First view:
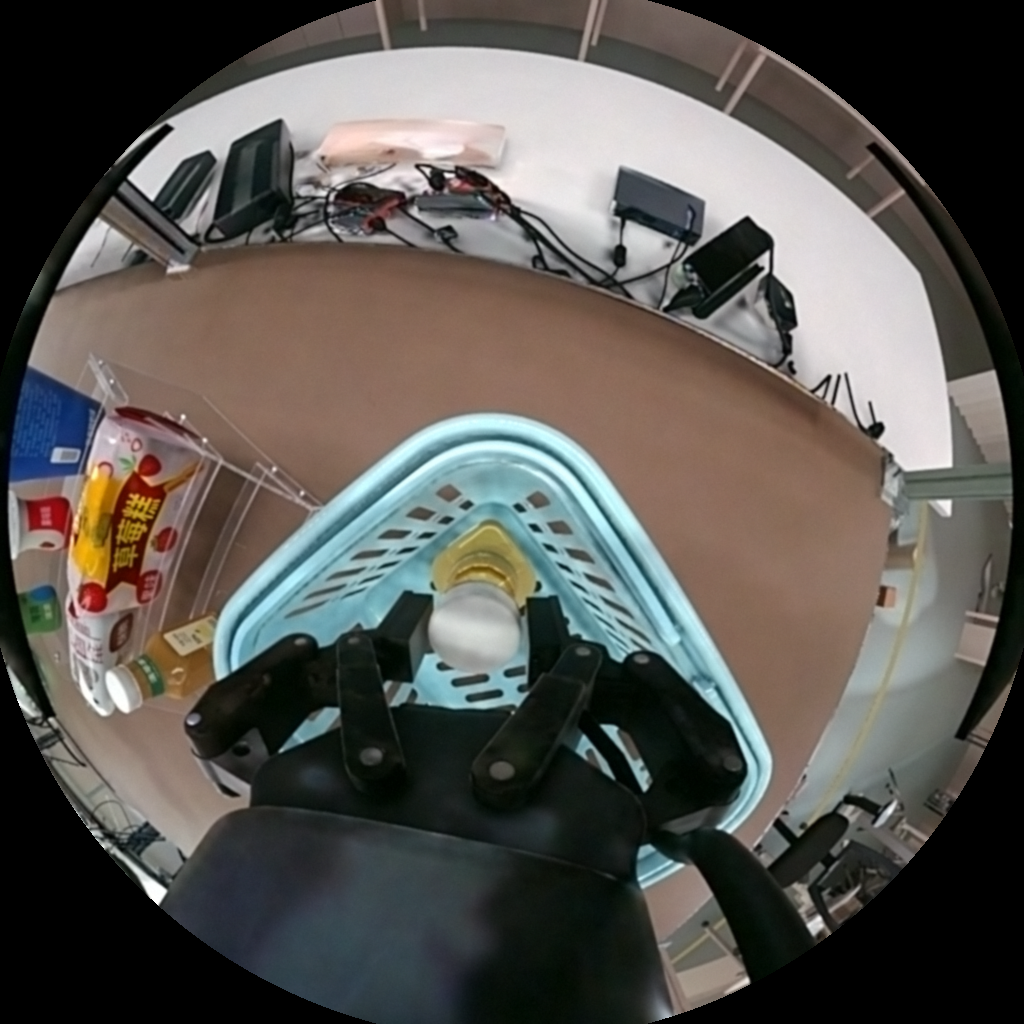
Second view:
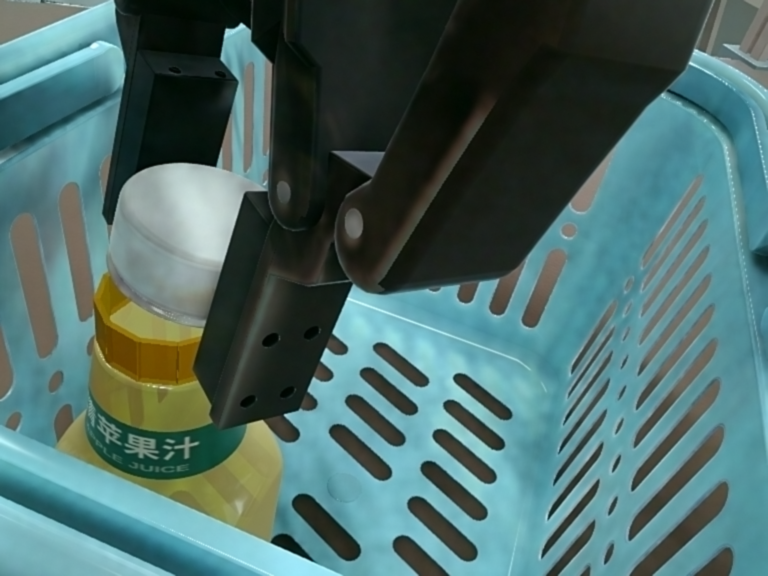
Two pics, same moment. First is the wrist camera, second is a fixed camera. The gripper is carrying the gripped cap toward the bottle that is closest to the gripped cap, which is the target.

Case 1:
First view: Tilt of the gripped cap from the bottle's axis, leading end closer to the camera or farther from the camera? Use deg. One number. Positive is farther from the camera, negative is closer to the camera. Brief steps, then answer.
Leading end at (477, 619)
10 mm back along its center line: (475, 629)
If it were straight, that would be at (476, 626)
The difference has a component of 3.6 px farther from the camera
At about 2.21 px/mm, that's 3.6 / 2.21 = 1.6 mm
Its back end leans asin(1.6 / 10) = 9° that way, so its leading end points closer to the camera
So: -9
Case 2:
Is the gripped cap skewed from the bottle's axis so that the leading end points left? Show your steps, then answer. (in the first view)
Leading end at (477, 619)
10 mm back along its center line: (475, 629)
If it were straight, that would be at (476, 626)
The difference has a component of 0.7 px left
At about 2.37 px/mm, that's 0.7 / 2.37 = 0.3 mm
Its back end leans asin(0.3 / 10) = 2° that way, so its leading end points right
So: No
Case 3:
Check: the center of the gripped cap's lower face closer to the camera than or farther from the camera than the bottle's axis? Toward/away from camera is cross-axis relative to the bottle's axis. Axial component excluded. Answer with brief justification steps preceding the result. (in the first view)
The first view: leading end at (477, 619), bottle at (479, 604)
The second view: leading end at (196, 270), bottle at (171, 295)
Let g be the gap along the axis, d the offset away from the first view's camera, and s the offset to the right in the first view
s ≈ 0.0 mm
In the first view it looks 7.1 mm out along the axis: 0.26 g + 0.97 d = 7.1
In the second view it looks 5.7 mm out along the axis: 0.75 g + 0.16 d + 0.64 s = 5.7
Solving: g = 6.4 mm, d = 5.6 mm
So: Farther
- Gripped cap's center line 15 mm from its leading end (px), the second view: (211, 217)
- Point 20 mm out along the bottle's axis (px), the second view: (173, 224)
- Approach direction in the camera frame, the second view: [-0.20, 0.76, 0.62]
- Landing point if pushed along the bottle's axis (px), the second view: (195, 291)
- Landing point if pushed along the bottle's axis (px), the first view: (478, 615)
